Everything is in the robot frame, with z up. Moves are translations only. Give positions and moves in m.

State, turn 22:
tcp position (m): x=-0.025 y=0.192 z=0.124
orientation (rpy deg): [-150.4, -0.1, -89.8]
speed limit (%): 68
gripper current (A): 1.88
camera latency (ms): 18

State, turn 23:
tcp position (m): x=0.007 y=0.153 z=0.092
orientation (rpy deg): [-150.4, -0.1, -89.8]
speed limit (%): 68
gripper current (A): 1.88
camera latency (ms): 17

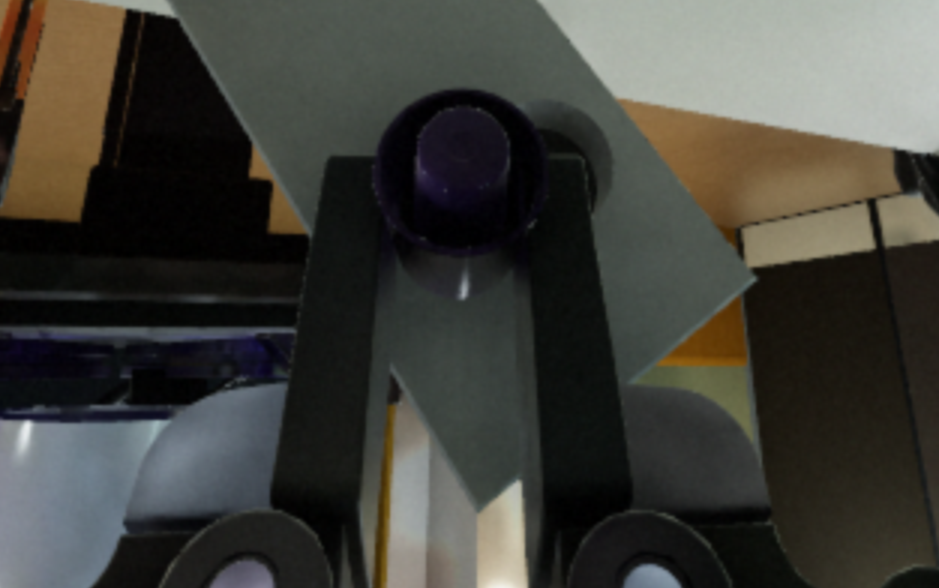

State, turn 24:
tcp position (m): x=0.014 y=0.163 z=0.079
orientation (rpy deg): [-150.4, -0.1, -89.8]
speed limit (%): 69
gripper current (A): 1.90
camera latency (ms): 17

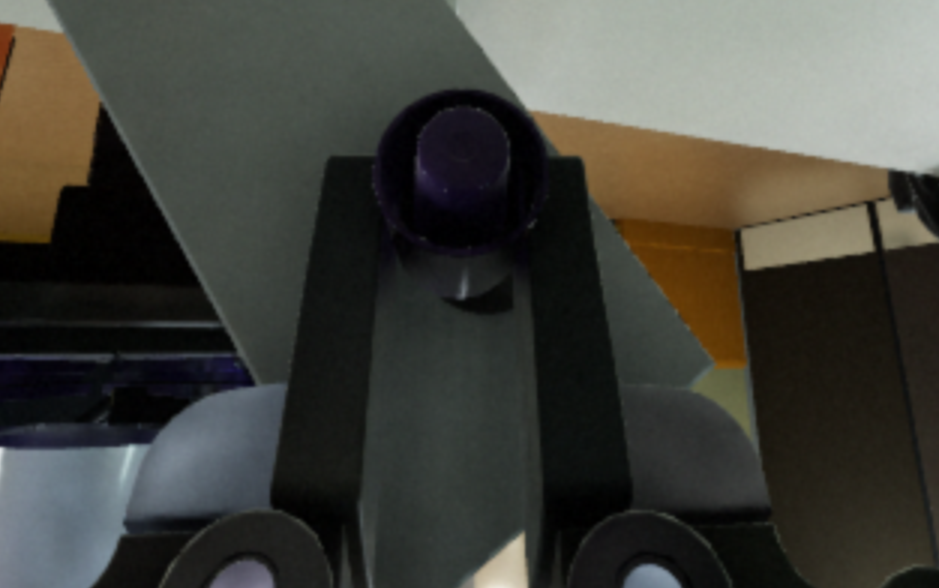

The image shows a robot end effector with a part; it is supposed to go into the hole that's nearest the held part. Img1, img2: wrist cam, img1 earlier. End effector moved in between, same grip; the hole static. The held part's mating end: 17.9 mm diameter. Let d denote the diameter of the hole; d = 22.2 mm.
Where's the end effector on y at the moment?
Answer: 0.163 m

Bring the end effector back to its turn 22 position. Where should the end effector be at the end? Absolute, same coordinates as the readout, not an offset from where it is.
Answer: x=-0.025 y=0.192 z=0.124
